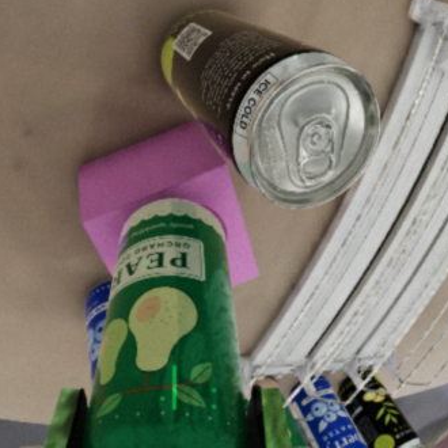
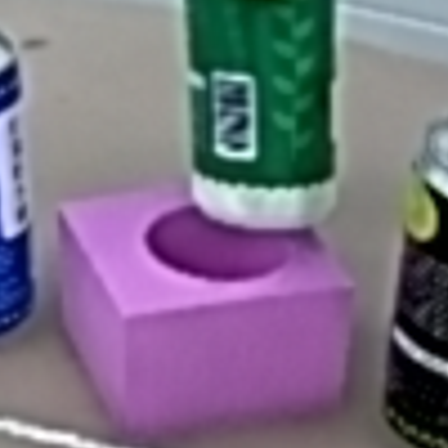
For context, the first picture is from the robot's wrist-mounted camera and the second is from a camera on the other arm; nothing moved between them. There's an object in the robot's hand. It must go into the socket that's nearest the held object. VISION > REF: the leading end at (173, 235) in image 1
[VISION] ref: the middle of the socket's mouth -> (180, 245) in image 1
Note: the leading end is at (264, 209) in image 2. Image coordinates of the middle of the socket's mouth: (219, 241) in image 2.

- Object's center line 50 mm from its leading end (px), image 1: (171, 307)
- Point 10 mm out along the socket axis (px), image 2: (219, 220)
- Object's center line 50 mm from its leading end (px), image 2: (263, 90)
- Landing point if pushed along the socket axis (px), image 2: (263, 234)
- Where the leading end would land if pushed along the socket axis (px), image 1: (168, 222)

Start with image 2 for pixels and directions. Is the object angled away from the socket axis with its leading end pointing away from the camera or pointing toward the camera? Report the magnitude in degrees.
Toward, 13°

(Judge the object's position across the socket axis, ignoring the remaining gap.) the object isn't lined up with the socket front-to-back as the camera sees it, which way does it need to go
forward, toward the camera

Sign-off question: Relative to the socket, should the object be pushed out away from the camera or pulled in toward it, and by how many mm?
In toward the camera, 8.1 mm

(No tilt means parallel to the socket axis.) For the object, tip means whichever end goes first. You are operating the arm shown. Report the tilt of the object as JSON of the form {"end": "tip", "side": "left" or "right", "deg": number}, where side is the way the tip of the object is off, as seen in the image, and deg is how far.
{"end": "tip", "side": "right", "deg": 3}

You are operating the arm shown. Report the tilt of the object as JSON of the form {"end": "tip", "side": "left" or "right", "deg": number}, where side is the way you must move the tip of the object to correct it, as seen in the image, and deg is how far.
{"end": "tip", "side": "left", "deg": 3}

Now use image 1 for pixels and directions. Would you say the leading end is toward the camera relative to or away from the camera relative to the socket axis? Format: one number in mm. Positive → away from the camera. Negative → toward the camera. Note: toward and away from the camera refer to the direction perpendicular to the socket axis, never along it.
-17.9

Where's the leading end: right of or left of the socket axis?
Left
